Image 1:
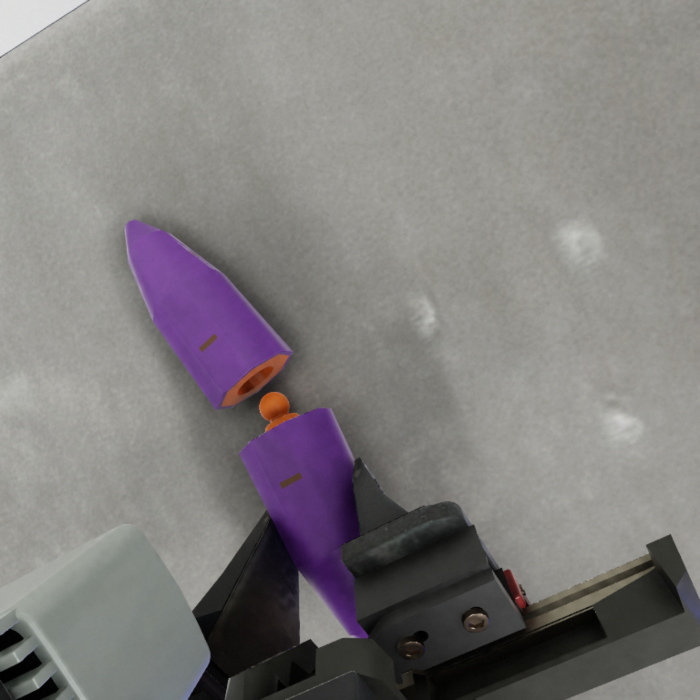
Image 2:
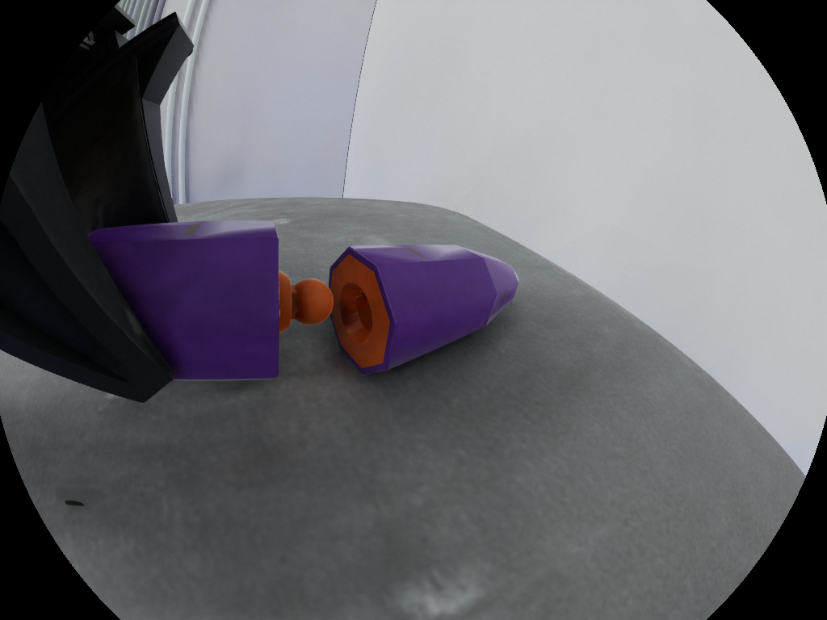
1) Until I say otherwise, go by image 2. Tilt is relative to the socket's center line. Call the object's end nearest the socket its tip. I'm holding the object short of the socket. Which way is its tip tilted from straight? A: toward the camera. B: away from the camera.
A
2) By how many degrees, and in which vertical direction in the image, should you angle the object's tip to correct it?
11° up
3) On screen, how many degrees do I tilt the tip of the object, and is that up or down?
11°, up
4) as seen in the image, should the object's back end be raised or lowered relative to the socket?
it should be lowered.
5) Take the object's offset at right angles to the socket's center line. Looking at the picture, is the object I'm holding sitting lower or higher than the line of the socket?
higher
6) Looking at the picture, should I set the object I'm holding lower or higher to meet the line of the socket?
lower
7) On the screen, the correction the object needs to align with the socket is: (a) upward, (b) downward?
(b) downward
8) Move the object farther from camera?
Yes
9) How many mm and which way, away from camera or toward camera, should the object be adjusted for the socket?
6.0 mm away from the camera.
